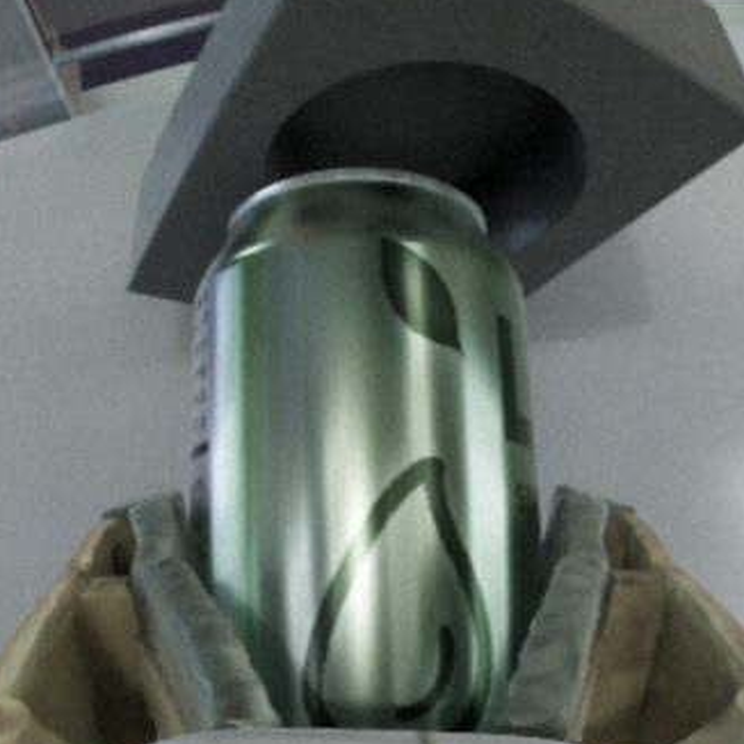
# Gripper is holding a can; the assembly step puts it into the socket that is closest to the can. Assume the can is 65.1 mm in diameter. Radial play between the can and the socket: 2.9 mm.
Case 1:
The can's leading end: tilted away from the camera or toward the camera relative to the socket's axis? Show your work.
Leading end at (356, 233)
50 mm back along its center line: (363, 471)
If it were straight, that would be at (363, 460)
The difference has a component of 14.4 px away from the camera
At about 1.84 px/mm, that's 14.4 / 1.84 = 7.8 mm
Its tail end leans asin(7.8 / 50) = 9° that way, so its leading end points toward the camera
=> Toward
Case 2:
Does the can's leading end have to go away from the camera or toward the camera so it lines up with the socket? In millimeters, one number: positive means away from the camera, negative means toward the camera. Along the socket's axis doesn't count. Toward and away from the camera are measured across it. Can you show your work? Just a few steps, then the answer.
Leading end at (356, 233), socket at (427, 181)
Gap along the axis ≈ 14.6 mm
Pushed straight in, it lands at (354, 180)
Its miss has a component of 5.1 px toward the camera
Scale that way ≈ 2.91 px/mm
Offset = 5.1 / 2.91 = 1.8 mm
=> 1.8
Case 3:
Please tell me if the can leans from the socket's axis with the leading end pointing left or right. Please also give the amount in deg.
Right, 1°
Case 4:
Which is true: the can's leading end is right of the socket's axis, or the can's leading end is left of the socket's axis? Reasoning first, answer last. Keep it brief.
Leading end at (356, 233), socket at (427, 181)
Gap along the axis ≈ 14.6 mm
Pushed straight in, it lands at (354, 180)
Its miss has a component of 72.4 px left
Scale that way ≈ 4.62 px/mm
Offset = 72.4 / 4.62 = 15.7 mm
=> Left
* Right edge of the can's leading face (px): (485, 228)
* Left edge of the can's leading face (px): (229, 242)
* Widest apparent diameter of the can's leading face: 257 px
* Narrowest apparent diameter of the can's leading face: 119 px
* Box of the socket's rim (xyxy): [263, 61, 588, 270]
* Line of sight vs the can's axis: 63°
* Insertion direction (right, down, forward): [-0.02, -0.95, 0.31]
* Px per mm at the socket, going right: 4.6
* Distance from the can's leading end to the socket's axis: 15.8 mm
